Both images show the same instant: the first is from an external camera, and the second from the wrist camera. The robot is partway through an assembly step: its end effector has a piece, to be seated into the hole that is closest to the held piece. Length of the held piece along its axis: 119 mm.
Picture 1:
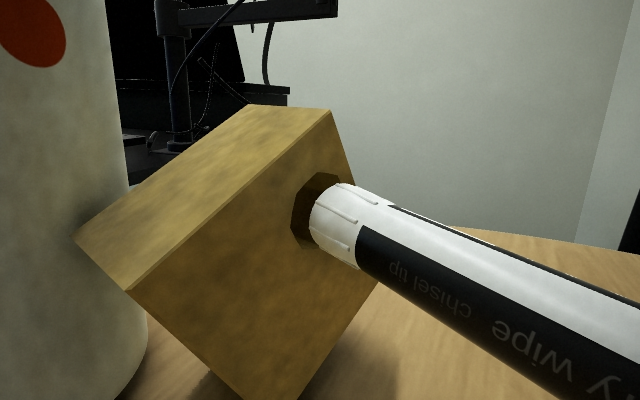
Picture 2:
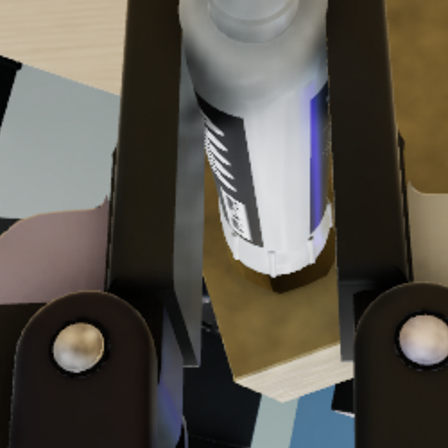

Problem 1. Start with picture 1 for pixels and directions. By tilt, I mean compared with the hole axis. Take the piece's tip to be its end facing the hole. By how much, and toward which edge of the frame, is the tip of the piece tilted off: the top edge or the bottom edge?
7.0° toward the top edge
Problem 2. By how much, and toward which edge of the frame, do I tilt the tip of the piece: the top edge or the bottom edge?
7.0° toward the bottom edge
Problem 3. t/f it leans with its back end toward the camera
true
